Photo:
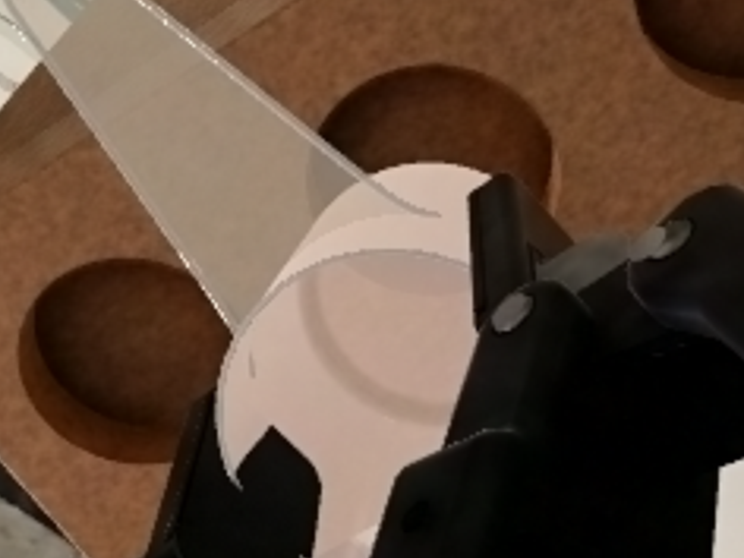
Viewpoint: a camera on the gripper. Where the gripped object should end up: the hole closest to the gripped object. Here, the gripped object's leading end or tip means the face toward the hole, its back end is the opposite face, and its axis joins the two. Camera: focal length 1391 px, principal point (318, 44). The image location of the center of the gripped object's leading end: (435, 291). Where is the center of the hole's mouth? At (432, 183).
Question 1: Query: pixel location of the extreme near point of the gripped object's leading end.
(432, 161)
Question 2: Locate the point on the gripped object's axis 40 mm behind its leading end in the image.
(406, 401)
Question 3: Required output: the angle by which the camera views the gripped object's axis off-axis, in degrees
21.9°
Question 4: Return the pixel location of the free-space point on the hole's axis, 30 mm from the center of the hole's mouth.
(435, 260)
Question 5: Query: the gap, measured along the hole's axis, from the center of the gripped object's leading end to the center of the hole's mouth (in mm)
36 mm
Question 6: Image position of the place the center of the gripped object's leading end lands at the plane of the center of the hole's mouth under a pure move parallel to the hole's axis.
(431, 194)
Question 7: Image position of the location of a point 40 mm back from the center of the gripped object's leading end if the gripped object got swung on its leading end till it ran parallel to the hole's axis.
(442, 440)
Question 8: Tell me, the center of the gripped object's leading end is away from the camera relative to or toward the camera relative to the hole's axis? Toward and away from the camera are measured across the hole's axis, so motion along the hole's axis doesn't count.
away
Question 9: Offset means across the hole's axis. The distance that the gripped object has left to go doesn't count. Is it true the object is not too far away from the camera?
No
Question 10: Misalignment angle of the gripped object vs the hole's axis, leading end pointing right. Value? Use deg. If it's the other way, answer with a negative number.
6.3
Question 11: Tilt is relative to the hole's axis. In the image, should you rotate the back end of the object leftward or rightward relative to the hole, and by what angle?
Rightward, 6.3°
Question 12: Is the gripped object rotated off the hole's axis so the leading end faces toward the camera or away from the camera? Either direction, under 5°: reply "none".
away
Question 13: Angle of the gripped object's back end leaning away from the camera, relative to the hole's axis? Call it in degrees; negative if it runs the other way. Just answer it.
-8.2
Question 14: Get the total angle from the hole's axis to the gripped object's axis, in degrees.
10.3°
